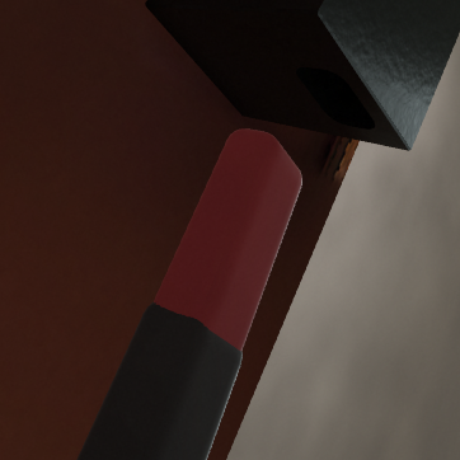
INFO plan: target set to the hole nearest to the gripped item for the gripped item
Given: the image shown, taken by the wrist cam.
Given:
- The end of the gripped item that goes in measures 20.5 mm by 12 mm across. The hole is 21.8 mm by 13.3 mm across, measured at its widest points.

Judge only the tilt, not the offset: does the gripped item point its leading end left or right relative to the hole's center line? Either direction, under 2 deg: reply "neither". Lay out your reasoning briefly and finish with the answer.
Leading end at [271, 146]
50 mm back along its center line: [165, 416]
If it were straight, that would be at [134, 397]
The difference has a component of 36.2 px right
At about 6.07 px/mm, that's 36.2 / 6.07 = 6.0 mm
Its tail end leans asin(6.0 / 50) = 7° that way, so its leading end points left
=> left
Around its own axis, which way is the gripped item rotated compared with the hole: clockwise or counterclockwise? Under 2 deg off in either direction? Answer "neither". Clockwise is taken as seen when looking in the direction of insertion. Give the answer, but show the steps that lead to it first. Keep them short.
Across its leading end, its midline runs from [251, 142] to [292, 150]
Matched to the hole, that would run from [253, 144] to [290, 148]
So it's rolled about 8° clockwise
=> clockwise
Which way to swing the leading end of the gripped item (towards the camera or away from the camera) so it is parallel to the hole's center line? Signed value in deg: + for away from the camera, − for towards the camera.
-1
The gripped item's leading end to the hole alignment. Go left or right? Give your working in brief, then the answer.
Leading end at [271, 146], hole at [335, 98]
Gap along the axis ≈ 16.4 mm
Pushed straight in, it lands at [305, 83]
Its miss has a component of 33.7 px left
Scale that way ≈ 4.59 px/mm
Offset = 33.7 / 4.59 = 7.3 mm
=> right
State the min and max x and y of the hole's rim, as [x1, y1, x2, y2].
[296, 67, 374, 129]
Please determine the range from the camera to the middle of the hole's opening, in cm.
13.9 cm
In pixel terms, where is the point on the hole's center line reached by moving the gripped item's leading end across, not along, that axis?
[303, 163]
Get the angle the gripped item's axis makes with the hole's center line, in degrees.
7 deg
